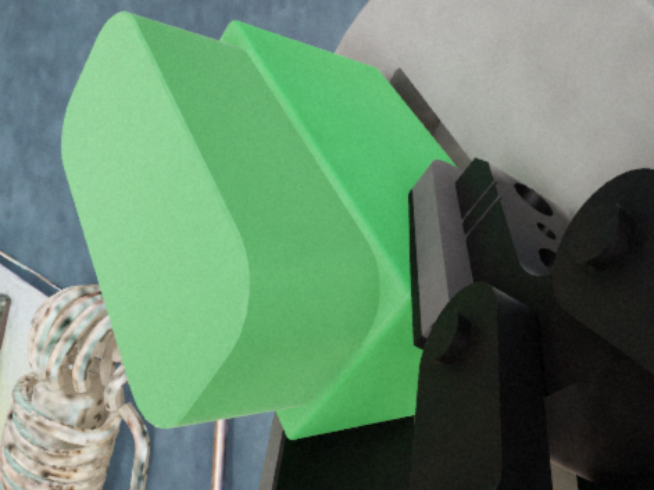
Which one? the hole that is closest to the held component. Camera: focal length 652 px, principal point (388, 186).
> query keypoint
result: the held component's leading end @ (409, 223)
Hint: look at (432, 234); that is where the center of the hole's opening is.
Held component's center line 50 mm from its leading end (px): (174, 195)
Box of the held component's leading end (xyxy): [304, 66, 564, 410]
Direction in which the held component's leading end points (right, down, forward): [0.68, 0.12, 0.72]
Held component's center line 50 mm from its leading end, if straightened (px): (149, 223)
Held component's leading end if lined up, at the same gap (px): (409, 234)
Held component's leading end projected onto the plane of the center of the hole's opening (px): (433, 223)

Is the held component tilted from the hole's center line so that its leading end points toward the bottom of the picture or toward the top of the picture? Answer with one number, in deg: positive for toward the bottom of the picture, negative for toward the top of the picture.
4

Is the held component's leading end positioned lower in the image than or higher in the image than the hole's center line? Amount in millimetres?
Higher, 2.3 mm

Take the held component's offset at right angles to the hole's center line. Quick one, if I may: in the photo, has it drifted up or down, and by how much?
Up, 2.3 mm

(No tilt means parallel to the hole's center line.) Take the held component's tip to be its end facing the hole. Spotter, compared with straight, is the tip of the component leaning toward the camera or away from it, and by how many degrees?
Away from the camera, 10°

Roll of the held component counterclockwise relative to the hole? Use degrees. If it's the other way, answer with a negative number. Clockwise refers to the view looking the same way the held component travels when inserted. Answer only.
0

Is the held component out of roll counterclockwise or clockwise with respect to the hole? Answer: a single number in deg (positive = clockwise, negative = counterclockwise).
0
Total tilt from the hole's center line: 11°
